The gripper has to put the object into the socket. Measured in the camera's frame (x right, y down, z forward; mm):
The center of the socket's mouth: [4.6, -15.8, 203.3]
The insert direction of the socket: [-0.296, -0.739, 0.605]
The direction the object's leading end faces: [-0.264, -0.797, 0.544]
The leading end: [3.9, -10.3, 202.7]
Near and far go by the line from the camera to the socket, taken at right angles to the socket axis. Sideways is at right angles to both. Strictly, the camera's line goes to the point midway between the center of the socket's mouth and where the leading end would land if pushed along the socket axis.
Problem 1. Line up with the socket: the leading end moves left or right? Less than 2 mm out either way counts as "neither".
Right
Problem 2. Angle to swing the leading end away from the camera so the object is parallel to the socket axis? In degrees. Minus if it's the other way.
4
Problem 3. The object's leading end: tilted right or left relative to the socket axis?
Right
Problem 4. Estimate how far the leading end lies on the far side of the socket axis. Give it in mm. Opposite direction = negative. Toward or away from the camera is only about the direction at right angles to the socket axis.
2.3
